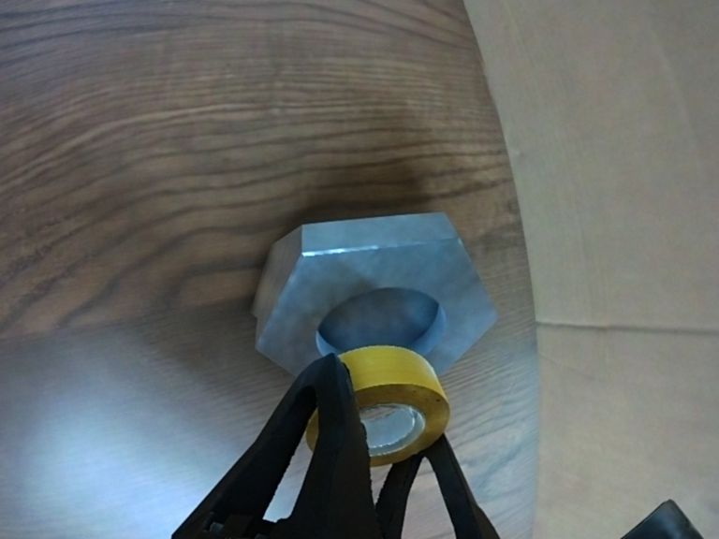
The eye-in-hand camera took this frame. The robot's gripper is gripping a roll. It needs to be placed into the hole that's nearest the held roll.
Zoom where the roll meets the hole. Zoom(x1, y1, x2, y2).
zoom(210, 200, 540, 530)
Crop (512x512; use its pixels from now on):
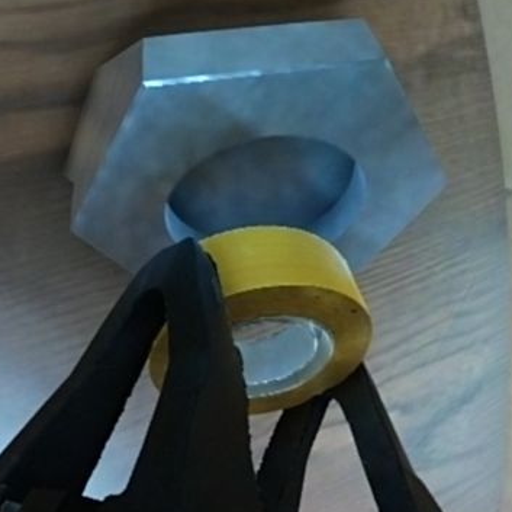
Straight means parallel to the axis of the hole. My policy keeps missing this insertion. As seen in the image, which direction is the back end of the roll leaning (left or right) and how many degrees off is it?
Right, 4 degrees
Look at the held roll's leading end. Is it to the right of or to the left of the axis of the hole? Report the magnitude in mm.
10 mm left
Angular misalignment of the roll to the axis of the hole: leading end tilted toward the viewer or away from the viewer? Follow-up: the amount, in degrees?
9° away
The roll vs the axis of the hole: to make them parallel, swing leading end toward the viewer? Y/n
yes
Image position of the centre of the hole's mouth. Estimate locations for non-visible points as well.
[266, 210]
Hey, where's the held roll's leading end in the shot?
[249, 302]
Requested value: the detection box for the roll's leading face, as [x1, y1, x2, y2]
[144, 224, 349, 362]
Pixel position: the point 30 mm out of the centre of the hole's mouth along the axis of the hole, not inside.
[285, 297]
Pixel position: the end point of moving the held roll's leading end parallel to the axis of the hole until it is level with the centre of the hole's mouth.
[234, 215]
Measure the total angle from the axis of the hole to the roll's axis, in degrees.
10
